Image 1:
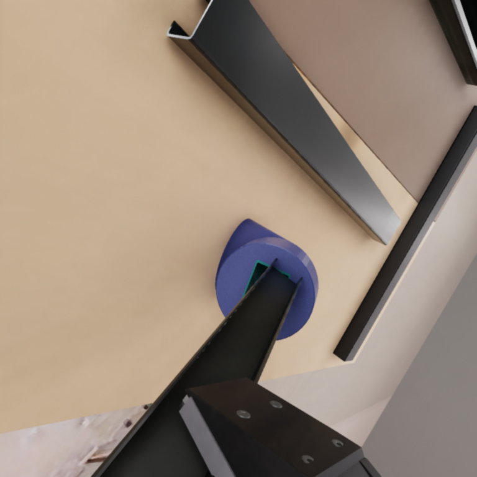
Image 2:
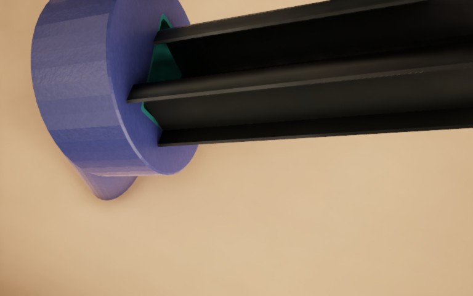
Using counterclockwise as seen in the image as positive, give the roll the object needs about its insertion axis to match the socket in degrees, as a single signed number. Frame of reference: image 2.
14

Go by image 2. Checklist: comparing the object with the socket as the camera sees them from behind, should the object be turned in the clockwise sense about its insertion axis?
No

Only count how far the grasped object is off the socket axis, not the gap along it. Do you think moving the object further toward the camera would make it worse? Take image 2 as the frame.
Yes

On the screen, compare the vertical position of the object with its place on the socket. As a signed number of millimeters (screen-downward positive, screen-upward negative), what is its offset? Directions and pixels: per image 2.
+2.5 mm
